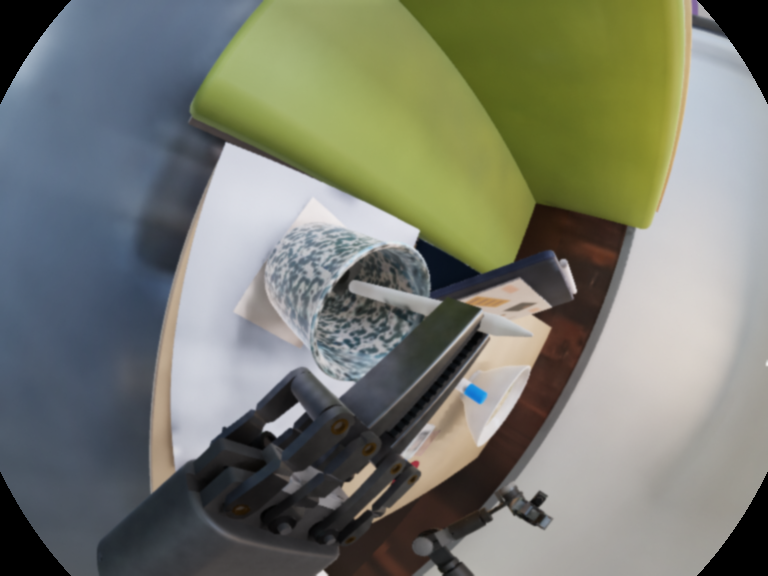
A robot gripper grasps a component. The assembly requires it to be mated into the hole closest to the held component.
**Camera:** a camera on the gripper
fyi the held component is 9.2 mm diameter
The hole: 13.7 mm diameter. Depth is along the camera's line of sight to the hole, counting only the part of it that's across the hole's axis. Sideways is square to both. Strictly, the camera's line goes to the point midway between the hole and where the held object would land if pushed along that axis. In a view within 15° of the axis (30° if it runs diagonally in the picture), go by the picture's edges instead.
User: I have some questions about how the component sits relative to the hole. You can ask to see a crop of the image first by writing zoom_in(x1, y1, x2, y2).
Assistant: zoom_in(300, 240, 400, 340)
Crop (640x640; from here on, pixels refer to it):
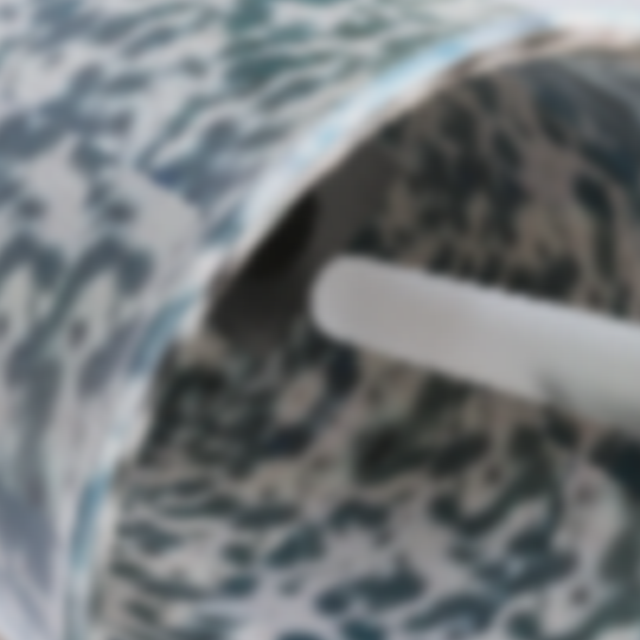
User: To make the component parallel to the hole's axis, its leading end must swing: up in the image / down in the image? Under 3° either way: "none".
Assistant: Up
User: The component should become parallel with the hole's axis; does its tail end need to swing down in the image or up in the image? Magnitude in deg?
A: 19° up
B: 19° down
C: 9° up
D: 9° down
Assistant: D
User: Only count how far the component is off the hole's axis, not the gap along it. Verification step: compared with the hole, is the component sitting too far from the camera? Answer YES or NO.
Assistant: YES
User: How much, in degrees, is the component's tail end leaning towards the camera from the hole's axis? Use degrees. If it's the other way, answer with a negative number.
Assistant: 9
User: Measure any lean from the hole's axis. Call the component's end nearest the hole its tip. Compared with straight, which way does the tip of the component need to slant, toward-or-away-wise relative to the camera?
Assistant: Toward the camera
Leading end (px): [336, 294]
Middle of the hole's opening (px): [267, 224]
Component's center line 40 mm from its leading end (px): [573, 360]
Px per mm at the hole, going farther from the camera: 6.9
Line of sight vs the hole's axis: 40°
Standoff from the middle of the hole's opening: 7.0 mm
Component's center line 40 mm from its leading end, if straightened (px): [581, 444]
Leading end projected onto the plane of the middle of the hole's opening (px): [300, 271]
